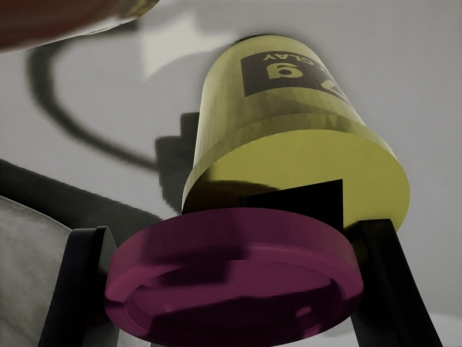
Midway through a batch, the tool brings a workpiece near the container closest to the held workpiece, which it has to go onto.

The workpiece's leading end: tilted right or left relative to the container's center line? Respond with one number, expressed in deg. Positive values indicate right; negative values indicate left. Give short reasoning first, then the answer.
Leading end at (233, 278)
10 mm back along its center line: (235, 326)
If it were straight, that would be at (236, 323)
The difference has a component of 1.3 px left
At about 5.18 px/mm, that's 1.3 / 5.18 = 0.3 mm
Its tail end leans asin(0.3 / 10) = 2° that way, so its leading end points right
=> 2
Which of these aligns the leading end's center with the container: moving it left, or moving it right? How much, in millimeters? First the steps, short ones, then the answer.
Leading end at (233, 278), container at (294, 222)
Gap along the axis ≈ 5.0 mm
Pushed straight on, it lands at (231, 258)
Its miss has a component of 66.9 px left
Scale that way ≈ 4.73 px/mm
Offset = 66.9 / 4.73 = 14.1 mm
=> 14.1 mm right
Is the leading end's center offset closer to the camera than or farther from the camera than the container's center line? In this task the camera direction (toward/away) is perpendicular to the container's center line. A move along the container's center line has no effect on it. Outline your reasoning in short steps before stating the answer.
Leading end at (233, 278), container at (294, 222)
Gap along the axis ≈ 5.0 mm
Pushed straight on, it lands at (231, 258)
Its miss has a component of 27.2 px farther from the camera
Scale that way ≈ 2.98 px/mm
Offset = 27.2 / 2.98 = 9.1 mm
=> farther
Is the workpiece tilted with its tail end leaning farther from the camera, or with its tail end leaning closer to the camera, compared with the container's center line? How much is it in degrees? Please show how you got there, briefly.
If it were straight, the workpiece would be seen about 56° from end-on
It's seen about 64° from end-on
Its tail end leans 64 - 56 = 8° farther from the camera, so its leading end points closer to the camera
=> 8° farther
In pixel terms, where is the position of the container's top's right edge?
(409, 207)
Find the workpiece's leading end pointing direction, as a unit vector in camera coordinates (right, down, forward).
[-0.05, -0.76, 0.65]
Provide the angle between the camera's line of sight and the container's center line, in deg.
50
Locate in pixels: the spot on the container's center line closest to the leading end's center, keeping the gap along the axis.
(299, 242)
